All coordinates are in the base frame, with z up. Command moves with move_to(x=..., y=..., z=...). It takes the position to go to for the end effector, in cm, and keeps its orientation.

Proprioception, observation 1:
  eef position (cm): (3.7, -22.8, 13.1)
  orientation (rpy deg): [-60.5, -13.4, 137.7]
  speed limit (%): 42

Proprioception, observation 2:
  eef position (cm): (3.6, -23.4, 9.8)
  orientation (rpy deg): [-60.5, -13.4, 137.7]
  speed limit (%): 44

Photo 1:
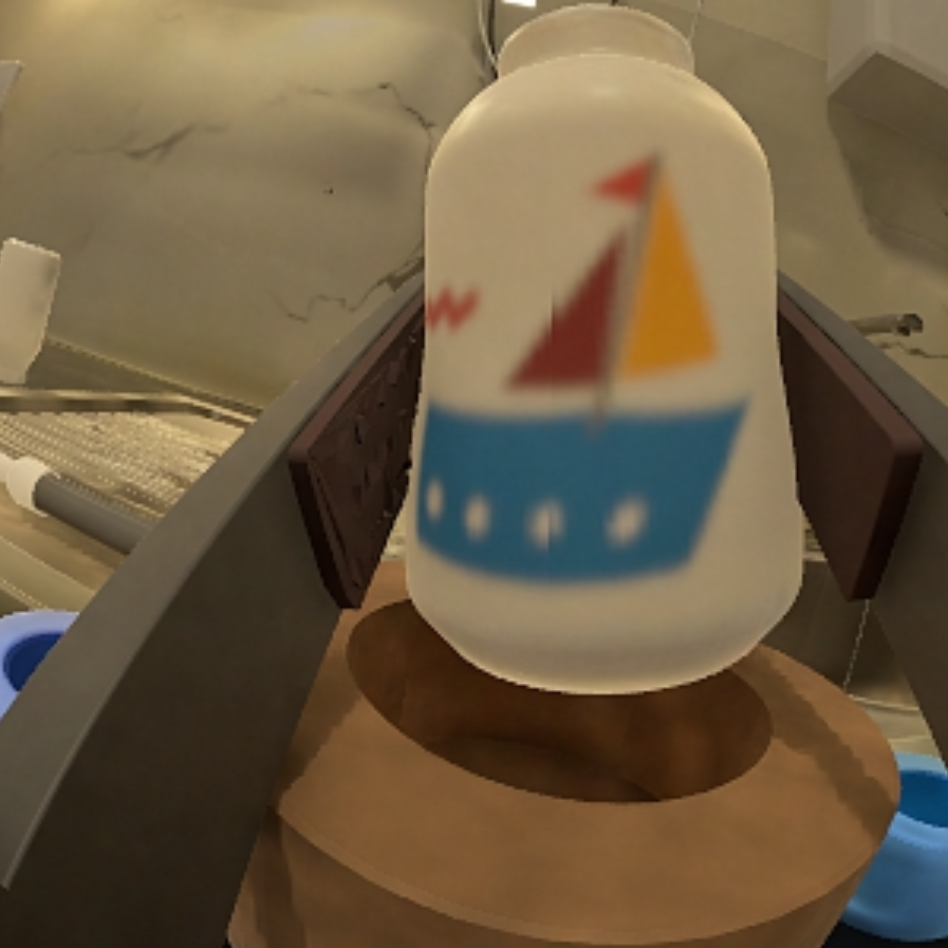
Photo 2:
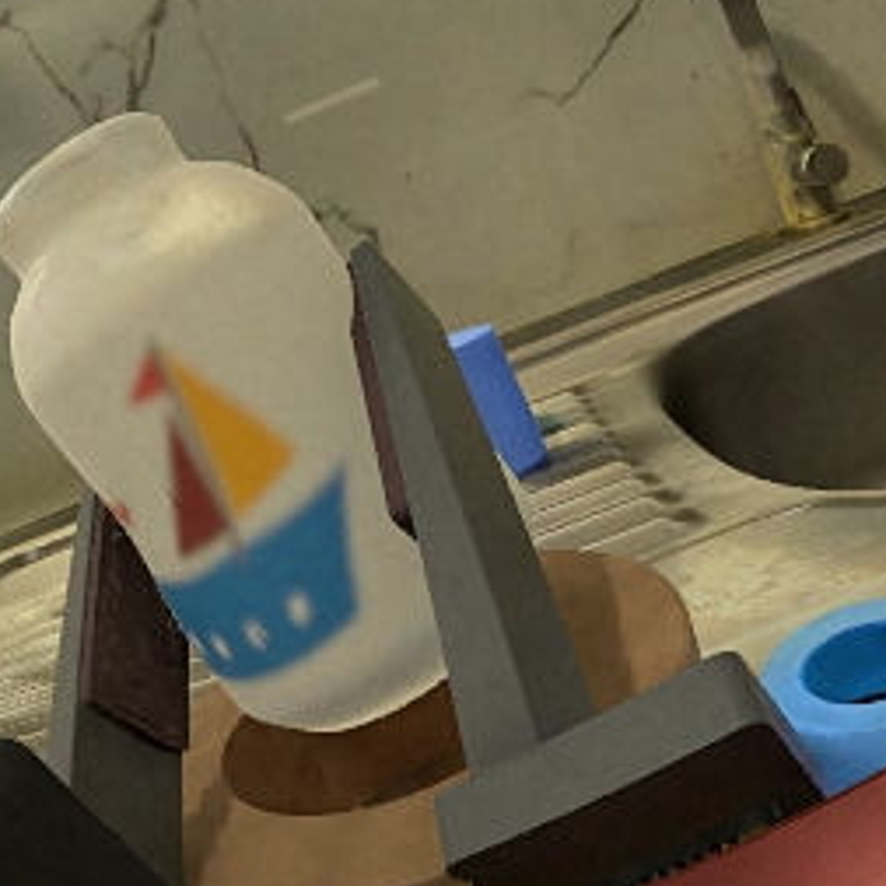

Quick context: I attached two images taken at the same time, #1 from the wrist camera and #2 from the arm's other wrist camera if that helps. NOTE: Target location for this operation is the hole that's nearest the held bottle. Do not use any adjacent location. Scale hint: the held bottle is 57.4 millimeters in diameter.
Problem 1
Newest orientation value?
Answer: [-60.5, -13.4, 137.7]

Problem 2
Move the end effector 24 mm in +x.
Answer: move_to(x=6.0, y=-23.4, z=9.8)

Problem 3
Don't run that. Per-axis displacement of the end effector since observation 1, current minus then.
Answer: (-0.1, -0.6, -3.3)
